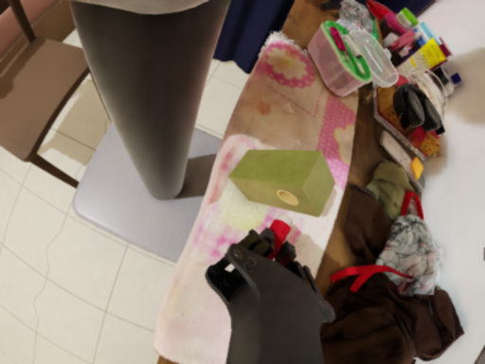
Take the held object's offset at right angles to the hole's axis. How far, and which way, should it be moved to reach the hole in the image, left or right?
8.4 mm left
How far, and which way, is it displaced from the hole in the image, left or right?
8.4 mm right
